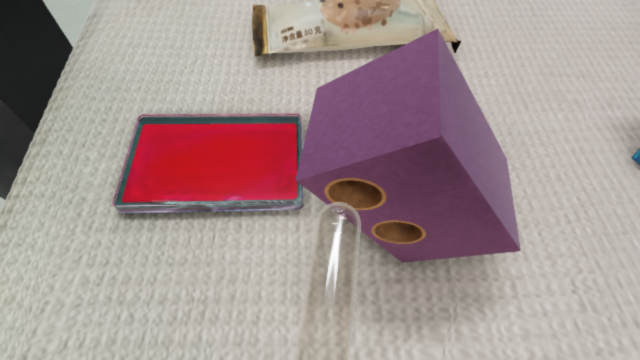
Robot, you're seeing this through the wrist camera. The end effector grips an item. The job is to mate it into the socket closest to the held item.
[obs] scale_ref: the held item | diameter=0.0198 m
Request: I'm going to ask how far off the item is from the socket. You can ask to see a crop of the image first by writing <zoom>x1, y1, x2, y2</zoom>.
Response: <zoom>250, 90, 520, 360</zoom>
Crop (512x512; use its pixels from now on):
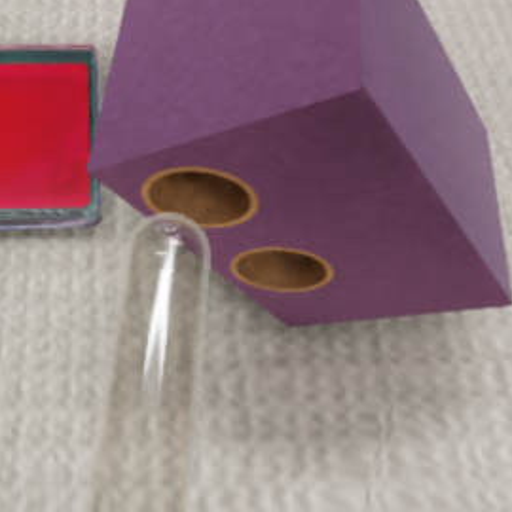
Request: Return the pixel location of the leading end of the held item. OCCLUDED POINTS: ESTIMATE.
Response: [172, 218]
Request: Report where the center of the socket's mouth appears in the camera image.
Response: [199, 199]
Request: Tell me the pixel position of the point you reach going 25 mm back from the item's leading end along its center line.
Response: [160, 315]
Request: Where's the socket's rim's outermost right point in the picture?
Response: [250, 206]
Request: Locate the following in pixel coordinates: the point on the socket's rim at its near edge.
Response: [203, 172]
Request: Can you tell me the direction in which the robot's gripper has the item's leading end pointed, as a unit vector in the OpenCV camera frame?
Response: [0.14, -0.83, 0.54]
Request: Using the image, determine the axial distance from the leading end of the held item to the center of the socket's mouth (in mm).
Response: 5.4
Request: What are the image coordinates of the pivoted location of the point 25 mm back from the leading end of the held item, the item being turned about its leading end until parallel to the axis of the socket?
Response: [158, 315]
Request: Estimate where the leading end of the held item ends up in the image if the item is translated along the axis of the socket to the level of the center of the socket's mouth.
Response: [175, 199]
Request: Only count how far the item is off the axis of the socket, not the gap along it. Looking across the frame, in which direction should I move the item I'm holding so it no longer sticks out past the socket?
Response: To the right.
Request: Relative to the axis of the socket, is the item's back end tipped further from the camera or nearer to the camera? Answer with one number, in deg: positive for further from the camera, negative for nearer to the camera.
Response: 0
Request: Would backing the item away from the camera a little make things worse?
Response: Yes
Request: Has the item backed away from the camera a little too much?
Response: Yes
